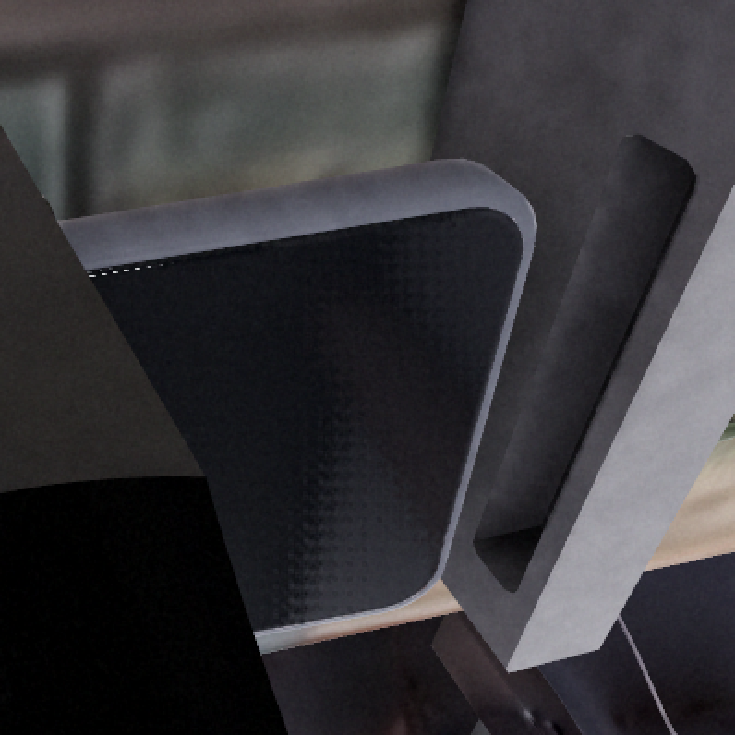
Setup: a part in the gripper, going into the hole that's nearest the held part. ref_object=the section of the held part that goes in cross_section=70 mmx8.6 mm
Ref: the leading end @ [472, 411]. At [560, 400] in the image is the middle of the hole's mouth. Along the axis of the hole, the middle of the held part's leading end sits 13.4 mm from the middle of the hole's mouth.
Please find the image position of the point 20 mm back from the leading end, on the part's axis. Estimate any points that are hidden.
[320, 437]
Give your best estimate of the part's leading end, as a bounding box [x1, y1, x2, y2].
[417, 178, 555, 588]
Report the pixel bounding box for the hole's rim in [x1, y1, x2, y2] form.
[470, 126, 703, 600]
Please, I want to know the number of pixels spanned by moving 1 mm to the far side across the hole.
5.3
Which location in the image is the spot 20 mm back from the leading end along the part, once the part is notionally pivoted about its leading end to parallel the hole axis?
[326, 443]
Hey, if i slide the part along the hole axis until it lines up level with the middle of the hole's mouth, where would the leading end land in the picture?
[567, 390]
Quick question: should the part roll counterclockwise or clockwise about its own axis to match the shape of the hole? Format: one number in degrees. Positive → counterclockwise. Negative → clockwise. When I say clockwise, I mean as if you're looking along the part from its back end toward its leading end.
-1
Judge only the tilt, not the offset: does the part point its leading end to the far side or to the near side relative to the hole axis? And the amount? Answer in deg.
4 deg to the near side
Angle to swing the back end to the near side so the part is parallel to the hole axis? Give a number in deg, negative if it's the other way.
+4
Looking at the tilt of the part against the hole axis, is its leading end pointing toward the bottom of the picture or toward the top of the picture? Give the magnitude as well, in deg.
2 deg down
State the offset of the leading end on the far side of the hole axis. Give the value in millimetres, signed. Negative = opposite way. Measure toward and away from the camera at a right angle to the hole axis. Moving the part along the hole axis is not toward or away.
-2
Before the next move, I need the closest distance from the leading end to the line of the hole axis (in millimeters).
2
